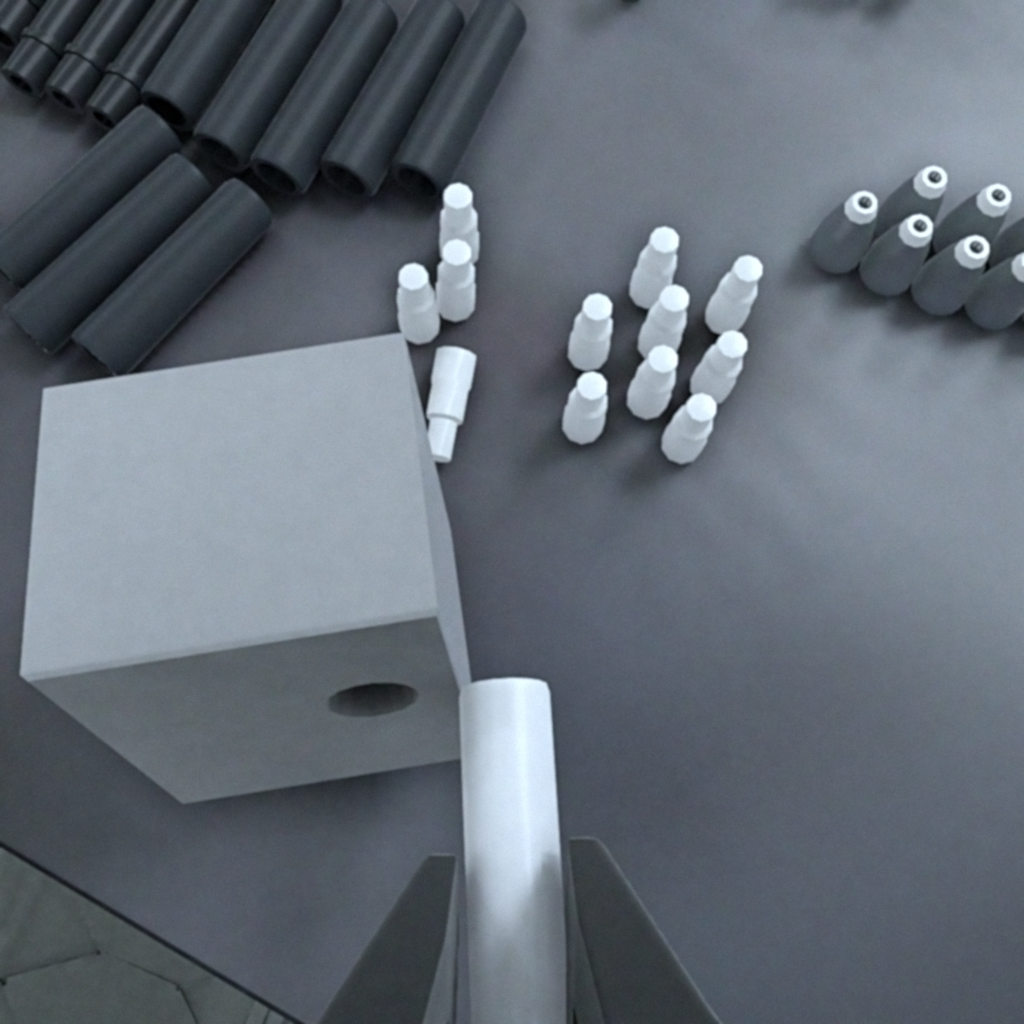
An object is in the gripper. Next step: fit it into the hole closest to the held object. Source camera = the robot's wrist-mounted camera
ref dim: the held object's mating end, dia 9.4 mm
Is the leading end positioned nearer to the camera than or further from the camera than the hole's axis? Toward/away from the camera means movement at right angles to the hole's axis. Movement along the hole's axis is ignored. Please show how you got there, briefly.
Leading end at [504, 687], hole at [372, 700]
Gap along the axis ≈ 2.6 mm
Pushed straight in, it lands at [500, 663]
Its miss has a component of 19.4 px nearer to the camera
Scale that way ≈ 3.39 px/mm
Offset = 19.4 / 3.39 = 5.7 mm
Answer: nearer

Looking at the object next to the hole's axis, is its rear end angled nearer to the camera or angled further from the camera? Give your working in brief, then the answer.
If it were straight, the object would be seen about 69° from end-on
It's seen about 79° from end-on
Its rear end leans 79 - 69 = 10° further from the camera, so its leading end points nearer to the camera
Answer: further
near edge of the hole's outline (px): [368, 683]
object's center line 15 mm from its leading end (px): [511, 835]
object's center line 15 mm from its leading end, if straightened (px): [525, 829]
